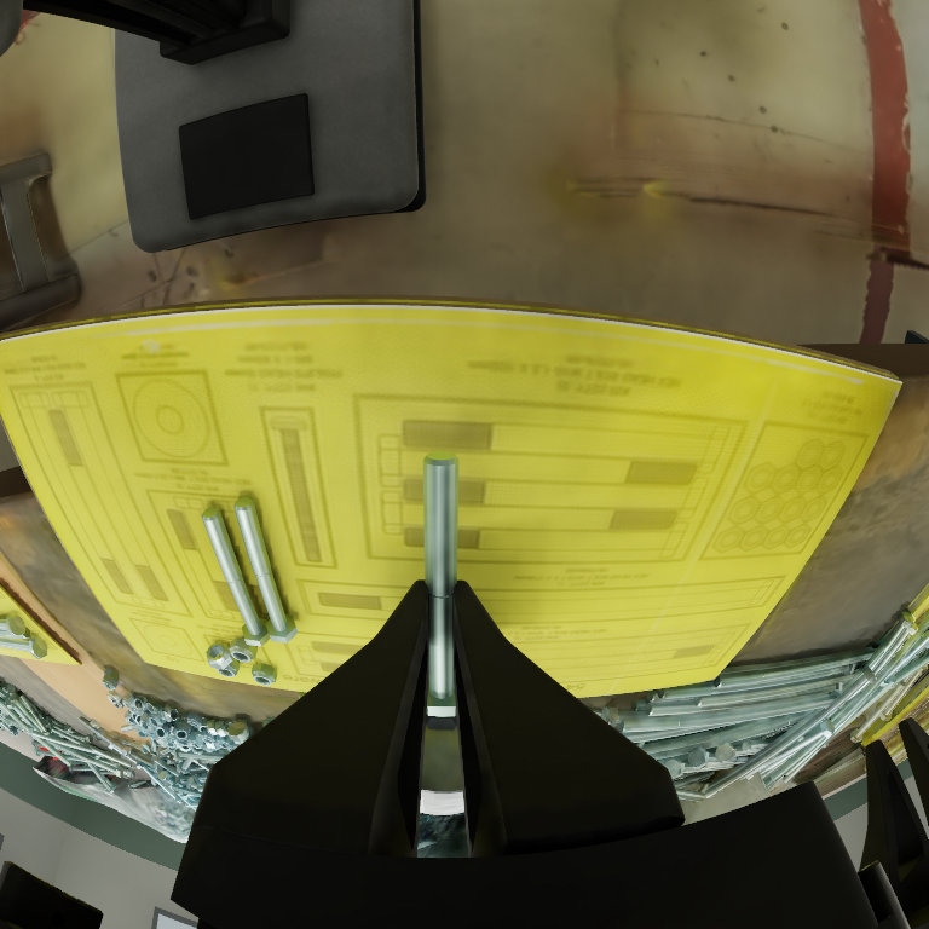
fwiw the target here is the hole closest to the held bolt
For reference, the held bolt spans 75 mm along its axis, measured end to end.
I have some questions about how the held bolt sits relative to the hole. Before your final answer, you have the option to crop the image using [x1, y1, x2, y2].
[290, 500, 600, 810]
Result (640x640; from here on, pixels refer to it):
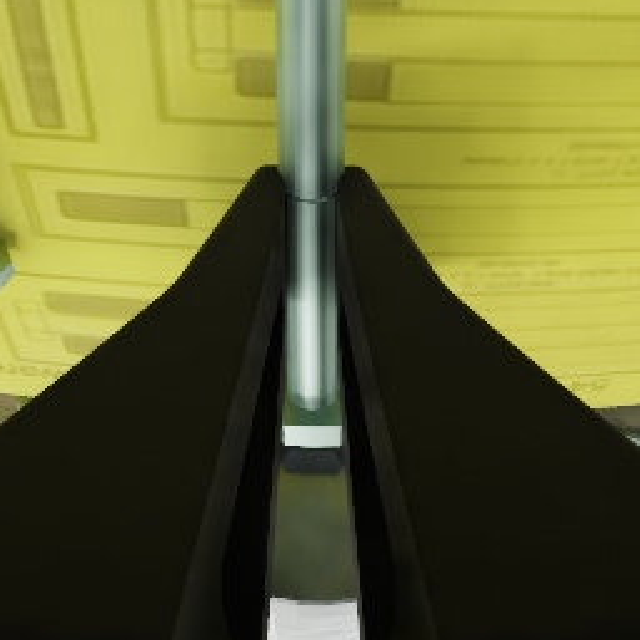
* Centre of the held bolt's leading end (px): (313, 415)
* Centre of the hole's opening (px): (312, 436)
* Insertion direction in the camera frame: [-0.05, 0.81, 0.58]
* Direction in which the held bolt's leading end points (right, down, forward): [-0.02, 0.94, 0.33]
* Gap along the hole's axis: 20.0 mm
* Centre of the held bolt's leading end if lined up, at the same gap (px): (314, 383)
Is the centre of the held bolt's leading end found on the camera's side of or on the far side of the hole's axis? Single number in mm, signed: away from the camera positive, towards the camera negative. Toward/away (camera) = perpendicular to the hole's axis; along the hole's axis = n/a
-5.4
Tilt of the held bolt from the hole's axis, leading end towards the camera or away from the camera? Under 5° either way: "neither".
Towards
